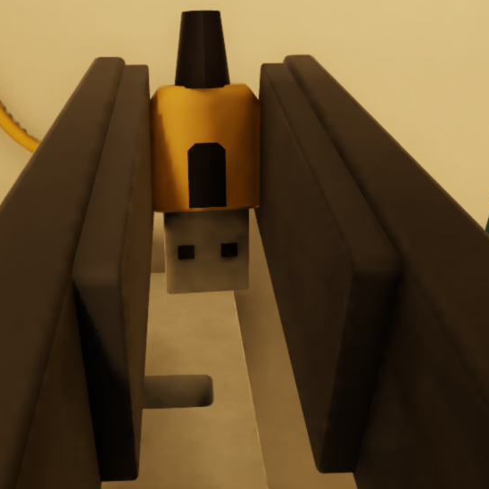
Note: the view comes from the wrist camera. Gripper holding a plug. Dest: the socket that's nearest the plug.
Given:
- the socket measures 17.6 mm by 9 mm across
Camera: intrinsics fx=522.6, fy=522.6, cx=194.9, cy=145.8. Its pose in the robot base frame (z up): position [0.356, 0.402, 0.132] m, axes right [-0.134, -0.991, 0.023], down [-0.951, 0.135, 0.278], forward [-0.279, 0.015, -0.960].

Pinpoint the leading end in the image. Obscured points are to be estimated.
(207, 285)

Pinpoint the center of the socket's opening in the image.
(169, 391)

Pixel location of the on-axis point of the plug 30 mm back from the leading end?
(202, 79)

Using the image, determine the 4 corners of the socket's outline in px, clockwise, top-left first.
(126, 376), (212, 373), (214, 406), (122, 409)

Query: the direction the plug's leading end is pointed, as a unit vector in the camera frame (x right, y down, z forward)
[0.03, 0.99, 0.17]

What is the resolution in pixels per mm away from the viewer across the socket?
3.7

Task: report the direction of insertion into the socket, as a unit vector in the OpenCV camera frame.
[0.02, 0.96, 0.28]

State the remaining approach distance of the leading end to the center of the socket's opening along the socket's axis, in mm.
34 mm

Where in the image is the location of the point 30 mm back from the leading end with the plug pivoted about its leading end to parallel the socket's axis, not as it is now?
(204, 82)

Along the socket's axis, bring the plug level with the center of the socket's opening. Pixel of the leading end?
(209, 469)

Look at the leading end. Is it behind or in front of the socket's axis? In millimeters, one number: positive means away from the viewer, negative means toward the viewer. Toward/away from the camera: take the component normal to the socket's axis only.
-18

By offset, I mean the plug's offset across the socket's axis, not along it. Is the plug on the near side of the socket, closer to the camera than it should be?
Yes

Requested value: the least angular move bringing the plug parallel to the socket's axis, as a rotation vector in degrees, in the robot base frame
[-1, -6, 0]

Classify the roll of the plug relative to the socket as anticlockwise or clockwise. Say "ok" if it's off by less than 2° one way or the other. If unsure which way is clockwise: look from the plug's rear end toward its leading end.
anticlockwise

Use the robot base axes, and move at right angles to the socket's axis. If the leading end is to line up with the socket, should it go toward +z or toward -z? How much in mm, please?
-z, 18 mm

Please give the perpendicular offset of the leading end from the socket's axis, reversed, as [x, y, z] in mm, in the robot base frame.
[0.8, 7.0, -18.1]

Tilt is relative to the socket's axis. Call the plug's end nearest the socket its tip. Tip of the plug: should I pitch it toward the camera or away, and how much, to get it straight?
Away, 6°

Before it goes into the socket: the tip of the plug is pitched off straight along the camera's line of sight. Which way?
Toward the lens

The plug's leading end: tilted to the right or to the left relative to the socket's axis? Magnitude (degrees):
0°

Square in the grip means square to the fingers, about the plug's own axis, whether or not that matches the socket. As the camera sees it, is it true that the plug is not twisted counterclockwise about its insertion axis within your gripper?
No

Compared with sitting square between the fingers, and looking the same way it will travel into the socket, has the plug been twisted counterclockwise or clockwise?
counterclockwise
